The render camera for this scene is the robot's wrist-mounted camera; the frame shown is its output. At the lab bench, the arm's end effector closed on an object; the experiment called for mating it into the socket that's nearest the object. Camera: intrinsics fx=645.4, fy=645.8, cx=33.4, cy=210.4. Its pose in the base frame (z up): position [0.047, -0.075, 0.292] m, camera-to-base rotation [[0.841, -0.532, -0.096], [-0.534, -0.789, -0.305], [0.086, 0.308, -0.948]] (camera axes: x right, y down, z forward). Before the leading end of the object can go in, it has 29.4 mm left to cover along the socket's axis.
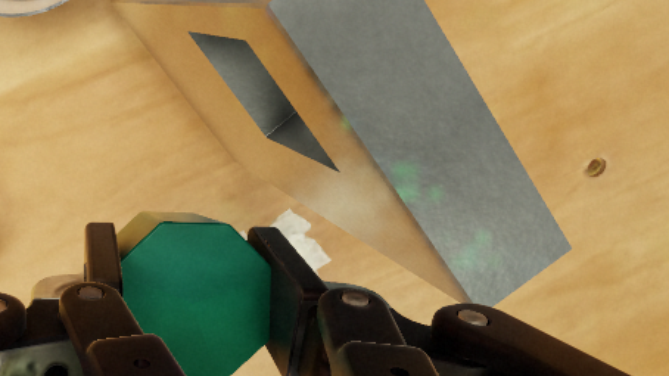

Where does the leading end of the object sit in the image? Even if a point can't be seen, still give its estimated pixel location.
(231, 238)
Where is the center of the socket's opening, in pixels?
(257, 96)
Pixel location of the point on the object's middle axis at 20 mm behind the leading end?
(174, 292)
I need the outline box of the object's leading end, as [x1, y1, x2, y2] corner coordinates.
[191, 208, 281, 276]
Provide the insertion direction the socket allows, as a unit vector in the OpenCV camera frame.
[0.75, -0.64, -0.14]
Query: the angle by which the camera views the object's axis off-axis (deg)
83
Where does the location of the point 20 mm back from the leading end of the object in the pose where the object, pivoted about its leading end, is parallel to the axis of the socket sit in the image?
(170, 287)
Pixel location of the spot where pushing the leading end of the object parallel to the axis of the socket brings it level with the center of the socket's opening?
(324, 164)
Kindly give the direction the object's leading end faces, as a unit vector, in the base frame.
[0.98, 0.19, -0.09]
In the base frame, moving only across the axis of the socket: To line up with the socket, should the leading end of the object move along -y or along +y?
+y
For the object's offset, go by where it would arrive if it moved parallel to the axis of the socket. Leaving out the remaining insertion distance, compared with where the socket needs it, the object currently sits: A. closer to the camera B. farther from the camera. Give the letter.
A
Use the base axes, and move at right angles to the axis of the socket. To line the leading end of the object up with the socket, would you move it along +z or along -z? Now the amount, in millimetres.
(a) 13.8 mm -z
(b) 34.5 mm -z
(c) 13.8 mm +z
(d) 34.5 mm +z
a
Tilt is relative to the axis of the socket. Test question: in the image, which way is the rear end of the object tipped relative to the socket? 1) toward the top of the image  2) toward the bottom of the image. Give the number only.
2
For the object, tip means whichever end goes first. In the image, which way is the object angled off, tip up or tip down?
Tip up
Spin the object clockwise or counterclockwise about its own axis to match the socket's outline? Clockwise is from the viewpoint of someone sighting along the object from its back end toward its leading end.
Clockwise
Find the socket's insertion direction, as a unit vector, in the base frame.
[0.99, 0.15, 0.00]
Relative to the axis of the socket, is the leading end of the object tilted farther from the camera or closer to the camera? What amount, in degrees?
3 deg farther
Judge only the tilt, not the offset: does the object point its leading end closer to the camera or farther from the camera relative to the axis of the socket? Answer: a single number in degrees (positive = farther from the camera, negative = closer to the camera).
3
